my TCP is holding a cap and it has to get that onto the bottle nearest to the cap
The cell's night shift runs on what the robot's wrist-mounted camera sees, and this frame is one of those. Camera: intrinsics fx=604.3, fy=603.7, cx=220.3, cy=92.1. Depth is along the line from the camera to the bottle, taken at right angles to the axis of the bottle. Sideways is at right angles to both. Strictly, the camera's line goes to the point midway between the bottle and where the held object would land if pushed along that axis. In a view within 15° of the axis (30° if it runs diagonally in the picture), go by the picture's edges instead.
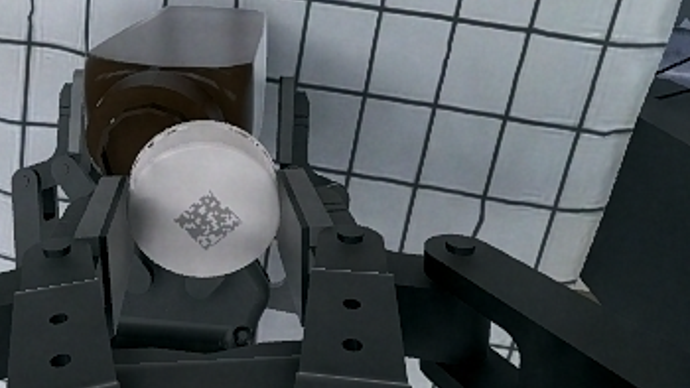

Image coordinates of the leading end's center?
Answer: [203, 188]
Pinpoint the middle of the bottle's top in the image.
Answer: [149, 159]
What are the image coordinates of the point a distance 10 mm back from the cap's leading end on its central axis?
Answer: [204, 208]
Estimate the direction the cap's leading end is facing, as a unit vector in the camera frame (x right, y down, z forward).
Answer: [-0.04, -0.35, 0.94]
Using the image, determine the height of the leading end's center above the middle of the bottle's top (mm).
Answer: 23.7 mm
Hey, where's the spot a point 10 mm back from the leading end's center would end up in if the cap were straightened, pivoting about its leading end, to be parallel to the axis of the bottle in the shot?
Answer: [198, 205]
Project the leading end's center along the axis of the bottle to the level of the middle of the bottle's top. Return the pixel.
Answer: [214, 154]
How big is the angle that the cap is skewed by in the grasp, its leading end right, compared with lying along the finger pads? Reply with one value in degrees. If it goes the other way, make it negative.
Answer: 0.4
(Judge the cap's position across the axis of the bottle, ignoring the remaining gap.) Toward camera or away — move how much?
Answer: 10.2 mm away from the camera.
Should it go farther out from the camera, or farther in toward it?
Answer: Farther out from the camera, 10.2 mm.
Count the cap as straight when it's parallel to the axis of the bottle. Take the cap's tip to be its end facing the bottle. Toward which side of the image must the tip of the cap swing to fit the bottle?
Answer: Right
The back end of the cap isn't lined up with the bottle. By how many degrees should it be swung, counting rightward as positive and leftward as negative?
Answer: -9.1°
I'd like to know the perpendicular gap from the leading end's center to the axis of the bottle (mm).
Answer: 19.9 mm
